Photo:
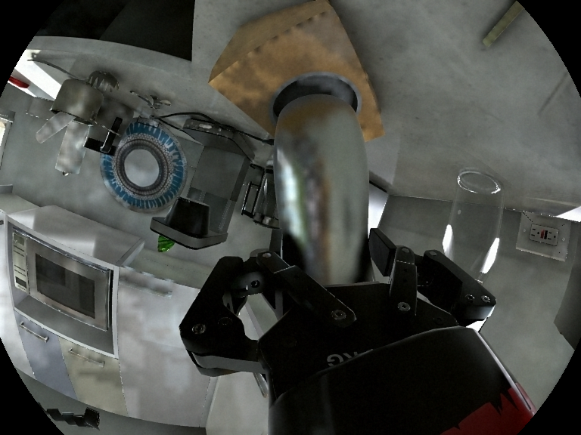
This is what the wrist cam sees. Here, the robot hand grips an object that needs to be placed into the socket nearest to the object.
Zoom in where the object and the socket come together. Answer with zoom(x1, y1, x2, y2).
zoom(180, 0, 470, 290)
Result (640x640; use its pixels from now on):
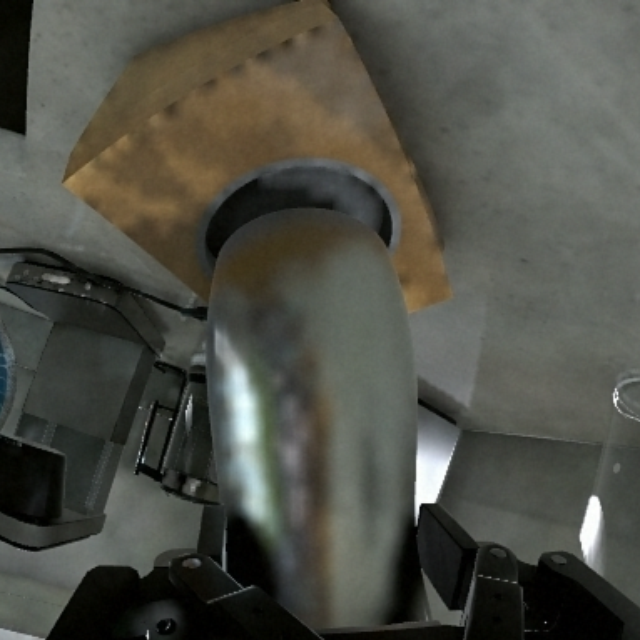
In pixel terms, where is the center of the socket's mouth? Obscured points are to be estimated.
(300, 243)
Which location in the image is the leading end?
(303, 265)
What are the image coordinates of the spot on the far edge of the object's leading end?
(315, 310)
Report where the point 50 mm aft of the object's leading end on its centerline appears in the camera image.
(310, 357)
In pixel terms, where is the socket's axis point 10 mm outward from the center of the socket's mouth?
(304, 258)
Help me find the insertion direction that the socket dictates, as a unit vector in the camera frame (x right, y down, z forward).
[-0.10, -0.94, 0.34]
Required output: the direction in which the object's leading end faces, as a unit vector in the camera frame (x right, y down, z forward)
[0.00, -0.97, 0.25]
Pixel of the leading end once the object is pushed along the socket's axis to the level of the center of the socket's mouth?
(300, 255)
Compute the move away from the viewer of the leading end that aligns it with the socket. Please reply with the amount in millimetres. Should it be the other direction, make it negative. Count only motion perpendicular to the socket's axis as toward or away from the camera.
-8.0
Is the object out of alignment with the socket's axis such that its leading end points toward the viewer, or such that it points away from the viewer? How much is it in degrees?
Toward, 3 degrees
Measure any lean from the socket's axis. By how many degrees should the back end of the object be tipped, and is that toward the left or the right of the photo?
7°, toward the right.
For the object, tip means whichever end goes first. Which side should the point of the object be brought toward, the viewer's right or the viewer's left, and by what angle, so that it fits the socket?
The viewer's left, 7°
